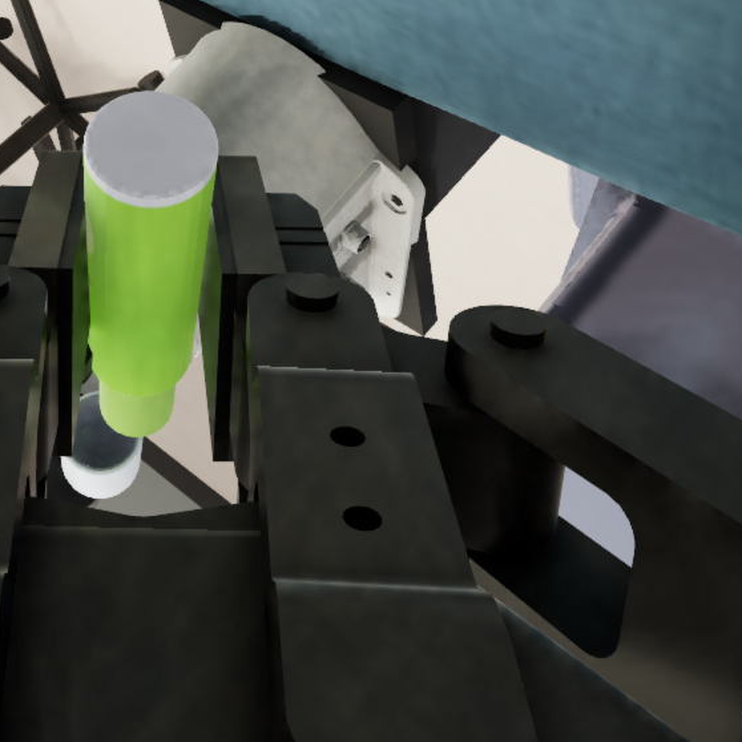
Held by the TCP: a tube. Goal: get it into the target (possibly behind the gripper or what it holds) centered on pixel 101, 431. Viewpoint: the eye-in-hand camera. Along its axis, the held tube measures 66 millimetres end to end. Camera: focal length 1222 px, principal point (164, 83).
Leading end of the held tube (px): (136, 401)
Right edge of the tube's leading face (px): (173, 402)
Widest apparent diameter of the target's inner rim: 73 px
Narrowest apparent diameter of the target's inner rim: 71 px
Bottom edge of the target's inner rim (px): (100, 468)
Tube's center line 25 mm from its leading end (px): (141, 322)
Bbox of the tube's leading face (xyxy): [99, 367, 173, 437]
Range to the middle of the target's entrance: 22.1 cm
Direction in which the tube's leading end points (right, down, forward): [-0.04, 0.63, 0.78]
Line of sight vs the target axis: 14.8 deg
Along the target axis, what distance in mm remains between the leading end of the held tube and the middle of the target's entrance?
Unclear when looking along the axis: roughly 23 to 46 mm. A look from the side would help.
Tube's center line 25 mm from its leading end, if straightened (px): (141, 347)
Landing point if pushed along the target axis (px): (131, 454)
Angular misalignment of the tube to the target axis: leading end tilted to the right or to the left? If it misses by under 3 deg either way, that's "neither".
neither
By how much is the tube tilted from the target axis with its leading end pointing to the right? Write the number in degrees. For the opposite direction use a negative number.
0.2
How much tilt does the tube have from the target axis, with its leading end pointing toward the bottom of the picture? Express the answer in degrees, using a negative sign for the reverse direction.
8.3
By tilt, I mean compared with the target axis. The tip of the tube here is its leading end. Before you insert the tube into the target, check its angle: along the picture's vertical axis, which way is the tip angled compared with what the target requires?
Down
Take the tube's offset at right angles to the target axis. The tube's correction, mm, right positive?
-5 mm
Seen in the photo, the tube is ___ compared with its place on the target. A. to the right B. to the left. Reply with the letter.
A
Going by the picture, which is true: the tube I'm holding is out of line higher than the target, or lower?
lower
